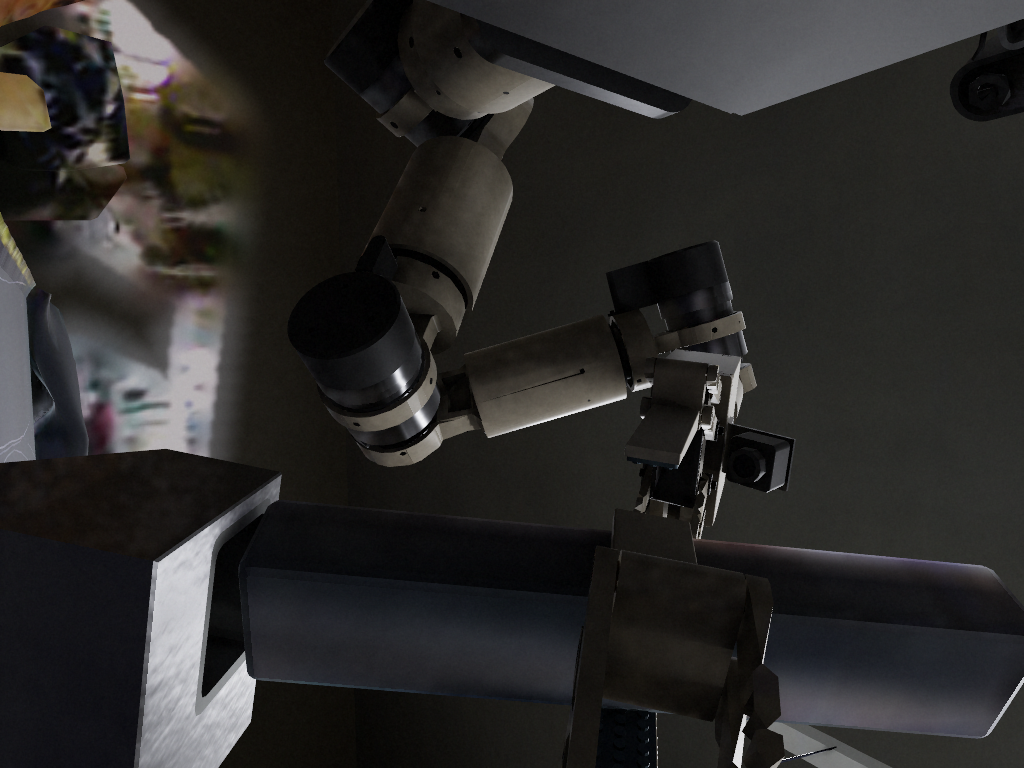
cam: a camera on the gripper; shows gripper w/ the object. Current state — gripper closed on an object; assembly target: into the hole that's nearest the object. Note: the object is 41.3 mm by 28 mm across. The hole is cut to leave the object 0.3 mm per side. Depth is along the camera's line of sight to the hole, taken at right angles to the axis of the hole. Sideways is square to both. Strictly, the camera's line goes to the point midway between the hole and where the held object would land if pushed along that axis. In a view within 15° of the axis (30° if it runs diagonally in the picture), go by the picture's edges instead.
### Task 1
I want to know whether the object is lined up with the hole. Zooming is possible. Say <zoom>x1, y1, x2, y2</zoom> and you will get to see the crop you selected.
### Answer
<zoom>150, 238, 680, 768</zoom>
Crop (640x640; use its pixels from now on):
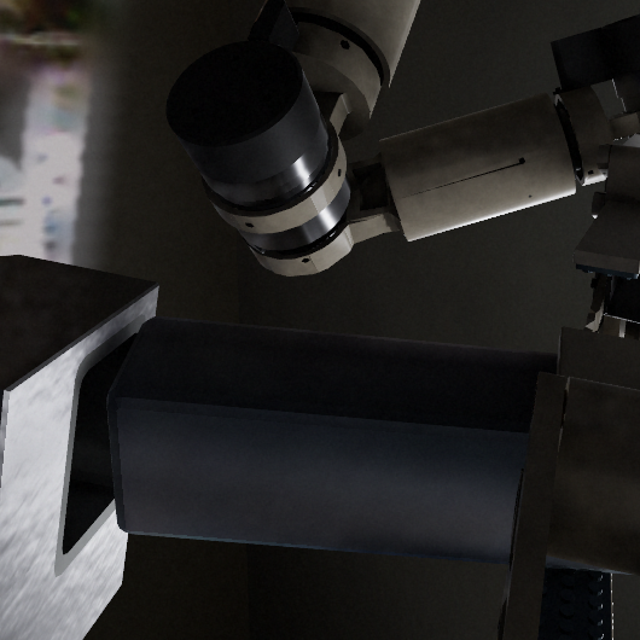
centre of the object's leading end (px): [128, 422]
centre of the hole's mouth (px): [103, 438]
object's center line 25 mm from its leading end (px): [241, 432]
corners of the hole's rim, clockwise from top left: [81, 375], [141, 328], [121, 490], [60, 561]
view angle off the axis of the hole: 70 degrees
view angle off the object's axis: 75 degrees
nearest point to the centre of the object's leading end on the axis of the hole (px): [124, 443]
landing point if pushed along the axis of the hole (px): [106, 417]
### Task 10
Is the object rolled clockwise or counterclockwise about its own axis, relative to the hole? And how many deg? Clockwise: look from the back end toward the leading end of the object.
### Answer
18 degrees counterclockwise
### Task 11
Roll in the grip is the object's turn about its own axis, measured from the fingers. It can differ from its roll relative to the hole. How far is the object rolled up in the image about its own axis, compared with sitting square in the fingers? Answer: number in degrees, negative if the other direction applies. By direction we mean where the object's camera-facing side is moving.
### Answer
-8
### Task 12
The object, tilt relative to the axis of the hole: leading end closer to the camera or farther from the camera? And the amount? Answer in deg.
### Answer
4 degrees closer
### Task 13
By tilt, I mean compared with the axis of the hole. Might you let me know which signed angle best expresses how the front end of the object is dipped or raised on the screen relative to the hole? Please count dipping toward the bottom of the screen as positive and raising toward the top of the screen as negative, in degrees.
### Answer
+7°
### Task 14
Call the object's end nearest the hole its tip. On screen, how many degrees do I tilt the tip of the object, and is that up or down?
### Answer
7°, up
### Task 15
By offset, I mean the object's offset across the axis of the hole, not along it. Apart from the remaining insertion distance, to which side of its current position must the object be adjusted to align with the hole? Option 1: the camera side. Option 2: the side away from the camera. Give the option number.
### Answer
2
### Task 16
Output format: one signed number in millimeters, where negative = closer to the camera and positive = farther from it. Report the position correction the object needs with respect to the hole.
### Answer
1.7
